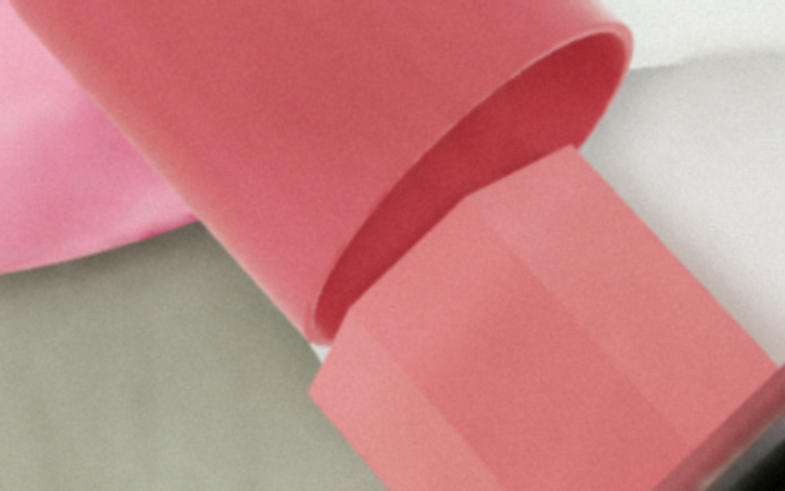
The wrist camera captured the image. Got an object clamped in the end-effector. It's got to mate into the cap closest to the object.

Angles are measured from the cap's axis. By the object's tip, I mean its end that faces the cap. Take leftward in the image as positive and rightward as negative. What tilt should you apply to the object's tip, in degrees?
2°
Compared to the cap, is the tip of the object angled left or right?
Right.
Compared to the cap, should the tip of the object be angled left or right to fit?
Left.
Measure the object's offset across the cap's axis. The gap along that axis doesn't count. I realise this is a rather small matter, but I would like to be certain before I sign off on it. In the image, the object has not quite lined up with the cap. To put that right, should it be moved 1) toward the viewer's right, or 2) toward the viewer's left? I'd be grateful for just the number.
1
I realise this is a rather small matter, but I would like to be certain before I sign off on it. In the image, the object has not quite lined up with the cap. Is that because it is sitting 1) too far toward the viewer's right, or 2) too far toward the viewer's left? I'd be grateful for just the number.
2
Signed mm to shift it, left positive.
-5.6 mm
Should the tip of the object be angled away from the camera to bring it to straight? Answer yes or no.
no
